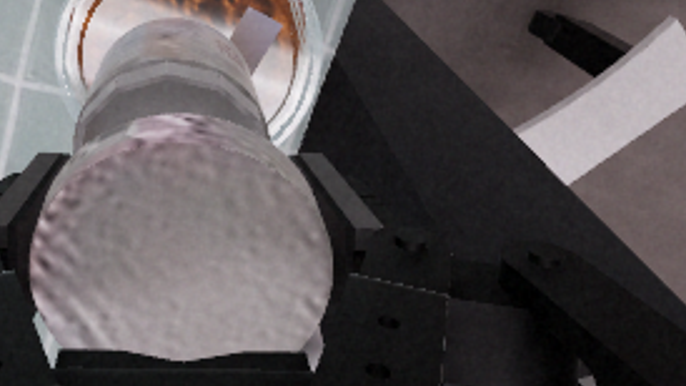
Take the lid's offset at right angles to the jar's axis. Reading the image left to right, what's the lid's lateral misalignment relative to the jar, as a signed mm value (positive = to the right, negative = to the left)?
+2 mm

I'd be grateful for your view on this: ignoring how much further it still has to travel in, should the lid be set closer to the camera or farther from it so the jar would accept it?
farther

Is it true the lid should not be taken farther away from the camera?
No
